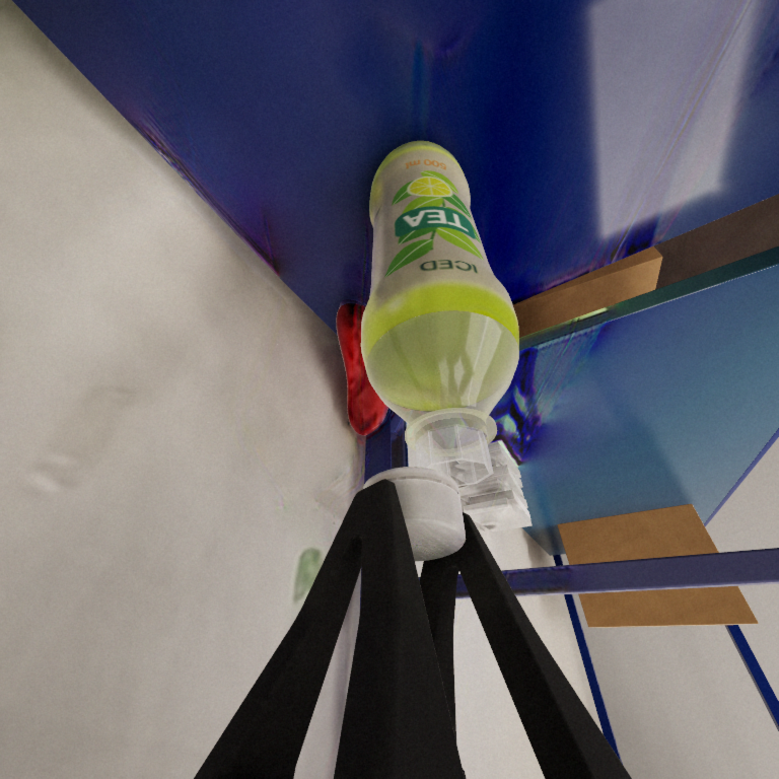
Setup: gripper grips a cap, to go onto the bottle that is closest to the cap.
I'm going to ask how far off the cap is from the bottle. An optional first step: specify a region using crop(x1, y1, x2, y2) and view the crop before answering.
crop(230, 340, 550, 660)
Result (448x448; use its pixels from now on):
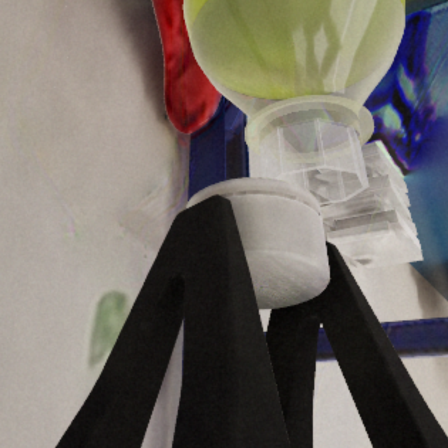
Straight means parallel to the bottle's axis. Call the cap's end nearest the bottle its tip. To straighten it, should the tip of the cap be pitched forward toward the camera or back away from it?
The tip should be pitched forward toward the camera.
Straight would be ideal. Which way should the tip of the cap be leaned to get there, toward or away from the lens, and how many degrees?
Toward the lens, 9°
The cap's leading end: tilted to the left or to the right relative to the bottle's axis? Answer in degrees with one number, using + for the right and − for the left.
0
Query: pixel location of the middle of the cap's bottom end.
(252, 214)
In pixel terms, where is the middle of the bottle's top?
(316, 188)
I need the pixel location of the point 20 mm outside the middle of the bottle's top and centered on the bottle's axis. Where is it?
(329, 280)
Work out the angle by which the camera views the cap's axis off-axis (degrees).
62 degrees
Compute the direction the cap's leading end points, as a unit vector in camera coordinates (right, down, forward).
[0.01, -0.70, 0.72]
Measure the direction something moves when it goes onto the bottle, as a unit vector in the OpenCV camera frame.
[-0.02, -0.80, 0.60]
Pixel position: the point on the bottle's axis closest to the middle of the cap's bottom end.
(319, 210)
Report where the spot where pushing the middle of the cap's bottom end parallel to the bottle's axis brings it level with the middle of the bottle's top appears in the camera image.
(251, 192)
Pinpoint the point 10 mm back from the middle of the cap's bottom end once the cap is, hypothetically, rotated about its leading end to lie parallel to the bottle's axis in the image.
(254, 260)
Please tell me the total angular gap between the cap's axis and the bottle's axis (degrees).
9 degrees
